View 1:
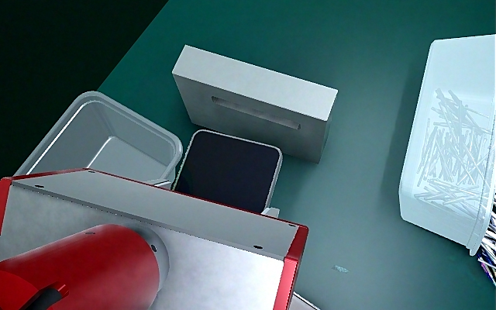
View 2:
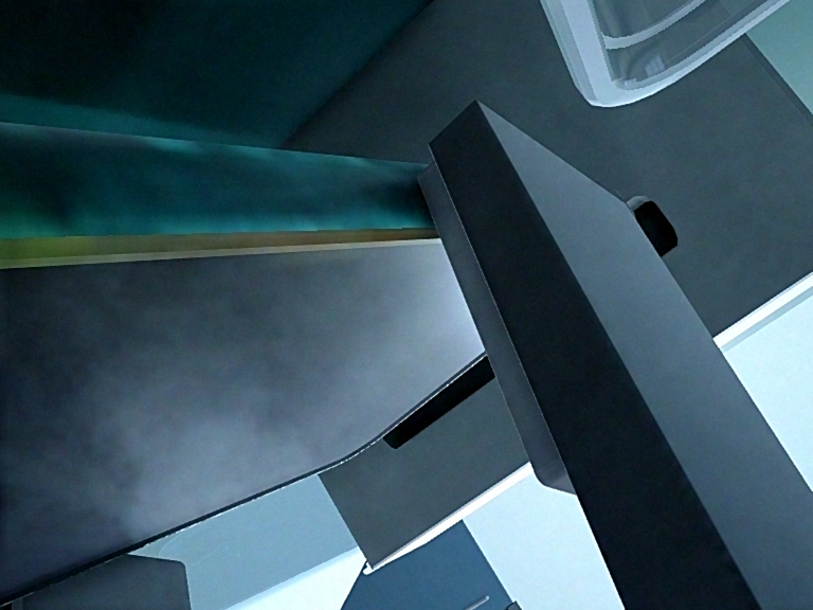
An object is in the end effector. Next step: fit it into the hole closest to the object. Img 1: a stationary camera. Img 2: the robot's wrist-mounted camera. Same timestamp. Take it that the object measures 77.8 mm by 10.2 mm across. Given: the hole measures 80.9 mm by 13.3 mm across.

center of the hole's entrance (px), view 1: (255, 112)
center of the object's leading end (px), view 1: (239, 139)
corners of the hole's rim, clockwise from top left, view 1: (210, 95), (300, 123), (300, 130), (212, 102)
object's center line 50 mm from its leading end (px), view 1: (221, 193)
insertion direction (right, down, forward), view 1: [0.36, -0.88, 0.32]
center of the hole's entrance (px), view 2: (510, 329)
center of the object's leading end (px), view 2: (476, 331)
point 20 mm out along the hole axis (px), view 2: (474, 331)
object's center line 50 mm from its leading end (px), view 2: (330, 369)
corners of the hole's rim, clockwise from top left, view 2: (362, 404), (644, 188), (683, 240), (391, 452)
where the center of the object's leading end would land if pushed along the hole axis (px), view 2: (526, 328)
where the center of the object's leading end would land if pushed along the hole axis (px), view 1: (251, 110)

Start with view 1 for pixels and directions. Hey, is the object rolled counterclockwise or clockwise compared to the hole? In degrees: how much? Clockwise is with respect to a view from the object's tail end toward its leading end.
counterclockwise, 1°

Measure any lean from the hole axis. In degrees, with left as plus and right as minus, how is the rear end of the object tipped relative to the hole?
-4°

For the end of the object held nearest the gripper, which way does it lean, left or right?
right

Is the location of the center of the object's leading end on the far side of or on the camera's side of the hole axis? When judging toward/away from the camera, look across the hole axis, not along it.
camera's side

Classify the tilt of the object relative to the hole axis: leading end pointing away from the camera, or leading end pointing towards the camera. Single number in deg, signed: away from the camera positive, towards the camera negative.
+4

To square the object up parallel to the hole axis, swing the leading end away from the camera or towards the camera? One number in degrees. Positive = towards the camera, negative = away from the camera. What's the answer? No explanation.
+4

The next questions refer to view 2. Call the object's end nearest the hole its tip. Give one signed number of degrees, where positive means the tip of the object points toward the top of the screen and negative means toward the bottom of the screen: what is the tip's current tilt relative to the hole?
5

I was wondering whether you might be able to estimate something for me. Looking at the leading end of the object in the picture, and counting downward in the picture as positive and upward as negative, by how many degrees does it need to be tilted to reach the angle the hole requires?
+5°
